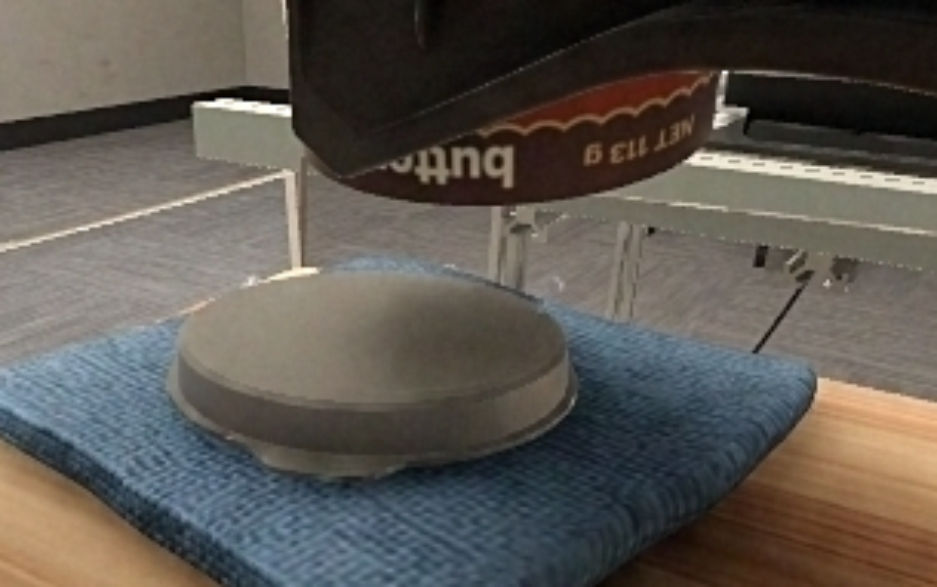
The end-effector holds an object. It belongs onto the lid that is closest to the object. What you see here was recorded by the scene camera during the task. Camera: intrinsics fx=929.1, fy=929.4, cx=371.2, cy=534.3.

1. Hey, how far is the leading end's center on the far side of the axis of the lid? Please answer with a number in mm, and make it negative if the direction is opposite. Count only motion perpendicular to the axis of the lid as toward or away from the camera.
+19.6

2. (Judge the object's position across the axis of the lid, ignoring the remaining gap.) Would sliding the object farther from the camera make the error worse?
Yes

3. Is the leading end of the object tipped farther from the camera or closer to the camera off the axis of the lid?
Farther

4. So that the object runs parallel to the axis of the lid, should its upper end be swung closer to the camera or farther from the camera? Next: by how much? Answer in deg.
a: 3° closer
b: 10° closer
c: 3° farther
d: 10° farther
d

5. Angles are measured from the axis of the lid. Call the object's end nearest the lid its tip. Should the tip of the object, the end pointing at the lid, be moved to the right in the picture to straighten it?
No

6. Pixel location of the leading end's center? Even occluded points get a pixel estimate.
[501, 121]

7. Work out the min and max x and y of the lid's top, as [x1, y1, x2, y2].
[174, 268, 569, 405]

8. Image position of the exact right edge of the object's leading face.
[709, 108]

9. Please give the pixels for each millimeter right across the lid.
6.2

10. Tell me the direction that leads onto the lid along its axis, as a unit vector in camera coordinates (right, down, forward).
[-0.01, 0.85, 0.53]

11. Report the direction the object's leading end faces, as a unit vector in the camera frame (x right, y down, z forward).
[0.08, 0.74, 0.67]

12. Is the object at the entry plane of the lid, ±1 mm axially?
No

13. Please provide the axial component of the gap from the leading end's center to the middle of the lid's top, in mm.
27.8

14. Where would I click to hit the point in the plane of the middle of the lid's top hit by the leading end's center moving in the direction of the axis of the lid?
[488, 290]
